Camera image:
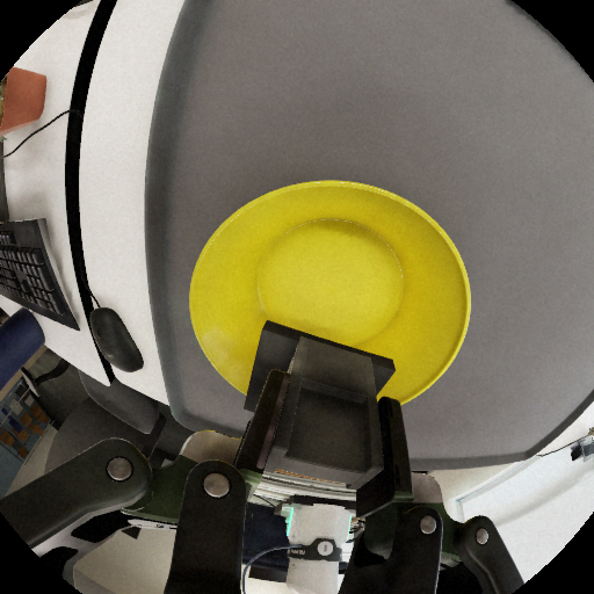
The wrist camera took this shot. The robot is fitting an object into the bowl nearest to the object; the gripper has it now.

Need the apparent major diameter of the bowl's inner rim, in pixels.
274 px
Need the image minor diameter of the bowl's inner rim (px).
231 px
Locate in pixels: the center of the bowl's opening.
[329, 340]
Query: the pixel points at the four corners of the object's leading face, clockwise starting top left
[266, 319], [393, 358], [341, 433], [244, 406]
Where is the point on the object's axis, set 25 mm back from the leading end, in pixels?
[304, 428]
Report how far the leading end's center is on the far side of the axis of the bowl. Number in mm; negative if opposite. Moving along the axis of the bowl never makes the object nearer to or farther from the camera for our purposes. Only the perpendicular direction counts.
1
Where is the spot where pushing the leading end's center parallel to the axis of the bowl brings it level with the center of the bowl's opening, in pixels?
[315, 340]
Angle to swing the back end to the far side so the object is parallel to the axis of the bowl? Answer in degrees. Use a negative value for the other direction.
6
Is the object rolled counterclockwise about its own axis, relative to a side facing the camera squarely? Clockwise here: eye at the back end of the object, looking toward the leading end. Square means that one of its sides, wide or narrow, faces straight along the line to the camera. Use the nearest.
no
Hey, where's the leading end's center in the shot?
[310, 388]
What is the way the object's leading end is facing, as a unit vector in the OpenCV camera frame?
[0.14, -0.41, 0.90]
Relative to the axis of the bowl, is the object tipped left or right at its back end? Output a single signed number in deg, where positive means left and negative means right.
1
